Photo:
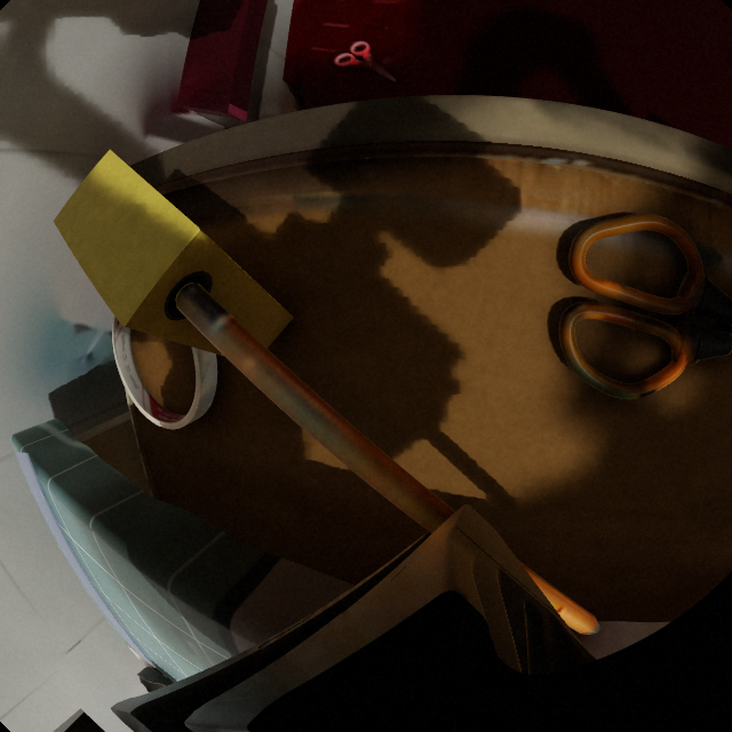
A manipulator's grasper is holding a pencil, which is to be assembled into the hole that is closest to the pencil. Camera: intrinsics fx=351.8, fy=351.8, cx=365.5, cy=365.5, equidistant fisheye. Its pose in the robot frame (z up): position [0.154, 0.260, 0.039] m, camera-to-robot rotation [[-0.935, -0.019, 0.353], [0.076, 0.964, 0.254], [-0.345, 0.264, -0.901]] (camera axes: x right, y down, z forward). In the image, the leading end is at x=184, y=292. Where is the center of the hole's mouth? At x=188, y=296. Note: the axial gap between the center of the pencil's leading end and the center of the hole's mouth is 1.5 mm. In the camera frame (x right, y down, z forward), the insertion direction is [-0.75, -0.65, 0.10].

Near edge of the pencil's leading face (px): x=179, y=286
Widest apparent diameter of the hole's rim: 52 px
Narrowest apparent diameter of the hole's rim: 29 px
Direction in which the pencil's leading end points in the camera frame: [-0.75, -0.67, -0.04]
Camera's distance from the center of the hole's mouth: 9.0 cm
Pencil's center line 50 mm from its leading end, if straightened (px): x=345, y=445
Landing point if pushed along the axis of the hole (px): x=181, y=288

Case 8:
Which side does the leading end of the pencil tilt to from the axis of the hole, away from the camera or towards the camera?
Towards

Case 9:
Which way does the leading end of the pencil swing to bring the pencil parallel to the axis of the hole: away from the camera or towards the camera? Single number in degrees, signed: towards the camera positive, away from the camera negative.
-8

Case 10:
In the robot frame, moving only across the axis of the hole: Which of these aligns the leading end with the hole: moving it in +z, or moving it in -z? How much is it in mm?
-z, 3.8 mm

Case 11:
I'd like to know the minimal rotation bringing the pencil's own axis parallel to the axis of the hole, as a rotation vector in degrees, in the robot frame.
[4, 5, 4]

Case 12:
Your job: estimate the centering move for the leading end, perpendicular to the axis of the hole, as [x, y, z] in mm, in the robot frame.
[1.9, 2.1, -3.8]

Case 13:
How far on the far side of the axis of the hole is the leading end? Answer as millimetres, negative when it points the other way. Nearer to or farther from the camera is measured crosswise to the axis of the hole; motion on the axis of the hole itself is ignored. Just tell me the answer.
-4.8

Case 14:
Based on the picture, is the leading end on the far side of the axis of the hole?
No

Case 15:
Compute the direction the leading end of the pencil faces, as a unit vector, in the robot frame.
[0.70, -0.71, 0.11]
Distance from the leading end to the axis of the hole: 4.8 mm
